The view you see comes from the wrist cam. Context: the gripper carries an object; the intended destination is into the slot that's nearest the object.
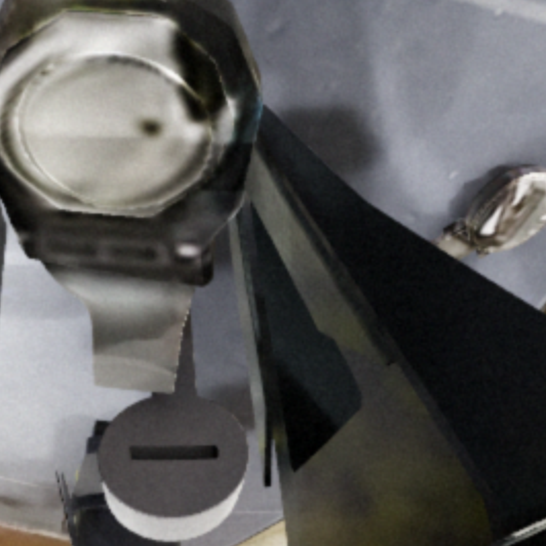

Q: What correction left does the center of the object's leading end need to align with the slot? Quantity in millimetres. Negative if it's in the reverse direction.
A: -9.7

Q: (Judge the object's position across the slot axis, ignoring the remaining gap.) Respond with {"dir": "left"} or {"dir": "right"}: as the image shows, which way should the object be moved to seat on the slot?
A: {"dir": "right"}

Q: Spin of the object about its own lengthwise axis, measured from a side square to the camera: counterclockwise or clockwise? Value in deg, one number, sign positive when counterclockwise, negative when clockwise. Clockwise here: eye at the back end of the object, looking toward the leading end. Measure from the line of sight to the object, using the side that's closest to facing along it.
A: -9

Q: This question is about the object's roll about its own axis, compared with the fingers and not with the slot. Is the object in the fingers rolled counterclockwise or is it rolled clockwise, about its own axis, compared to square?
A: clockwise

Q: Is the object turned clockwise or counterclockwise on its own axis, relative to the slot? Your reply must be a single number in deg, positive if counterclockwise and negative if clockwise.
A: -4

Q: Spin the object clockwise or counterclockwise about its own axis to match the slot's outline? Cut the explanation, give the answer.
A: counterclockwise

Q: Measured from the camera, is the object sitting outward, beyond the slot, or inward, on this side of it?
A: Outward

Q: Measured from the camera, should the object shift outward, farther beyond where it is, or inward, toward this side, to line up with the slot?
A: Inward

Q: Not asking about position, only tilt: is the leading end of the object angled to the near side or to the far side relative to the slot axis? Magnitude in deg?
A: 0°
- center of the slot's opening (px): [173, 453]
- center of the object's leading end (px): [134, 388]
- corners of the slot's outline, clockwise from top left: [129, 445], [218, 444], [219, 458], [128, 459]
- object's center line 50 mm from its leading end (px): [127, 280]
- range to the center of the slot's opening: 17.1 cm
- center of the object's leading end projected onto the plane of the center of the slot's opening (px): [134, 399]
